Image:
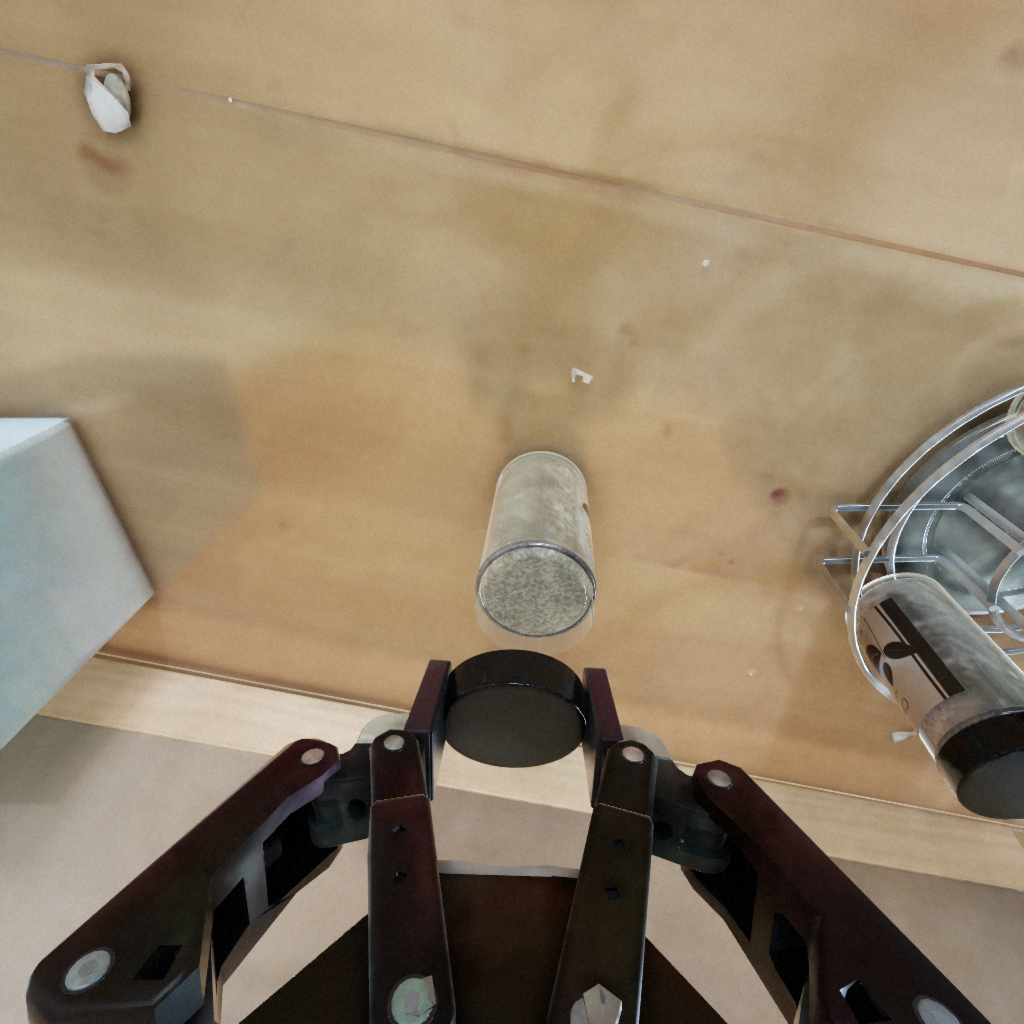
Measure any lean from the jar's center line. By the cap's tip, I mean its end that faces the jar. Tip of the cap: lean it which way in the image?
Right

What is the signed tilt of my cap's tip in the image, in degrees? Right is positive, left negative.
-3.2°

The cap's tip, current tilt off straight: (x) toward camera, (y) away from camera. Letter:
x

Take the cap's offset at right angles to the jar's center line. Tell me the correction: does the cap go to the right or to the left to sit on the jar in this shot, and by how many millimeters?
To the right, 5 millimeters

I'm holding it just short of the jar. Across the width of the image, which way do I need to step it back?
To the right.

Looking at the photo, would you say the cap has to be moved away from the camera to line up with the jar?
No
